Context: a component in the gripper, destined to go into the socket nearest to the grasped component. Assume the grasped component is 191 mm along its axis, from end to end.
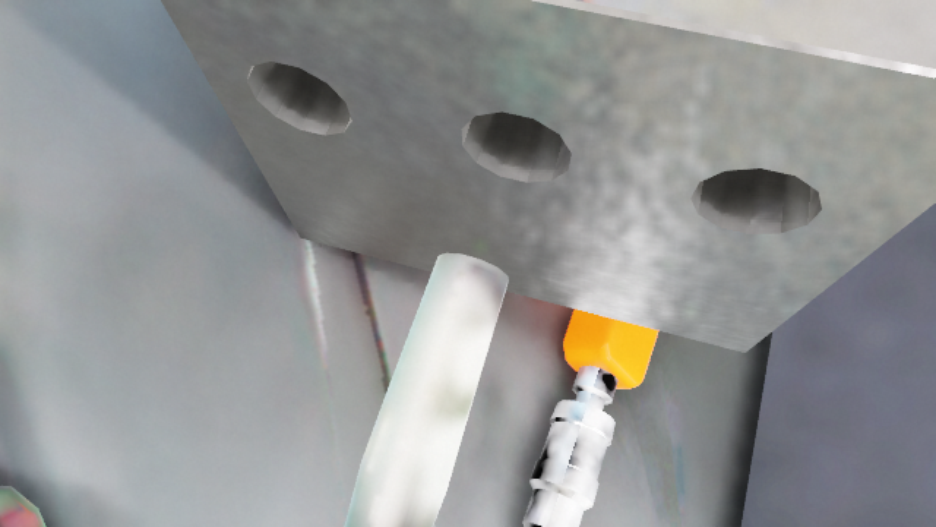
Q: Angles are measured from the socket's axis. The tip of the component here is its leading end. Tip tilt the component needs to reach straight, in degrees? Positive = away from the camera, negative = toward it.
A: +5°
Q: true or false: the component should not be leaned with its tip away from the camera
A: false
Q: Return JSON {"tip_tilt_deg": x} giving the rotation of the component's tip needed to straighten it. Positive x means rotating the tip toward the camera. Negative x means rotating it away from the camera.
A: {"tip_tilt_deg": -5}
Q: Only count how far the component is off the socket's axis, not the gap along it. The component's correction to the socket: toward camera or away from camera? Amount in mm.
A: Toward camera, 3 mm.
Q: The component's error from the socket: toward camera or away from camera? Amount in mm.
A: Away from camera, 3 mm.
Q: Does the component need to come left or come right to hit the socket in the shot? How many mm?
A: Right, 1 mm
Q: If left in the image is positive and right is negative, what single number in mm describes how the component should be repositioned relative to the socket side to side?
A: -1 mm
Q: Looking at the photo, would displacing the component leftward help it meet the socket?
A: No
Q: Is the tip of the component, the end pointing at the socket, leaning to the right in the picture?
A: Yes
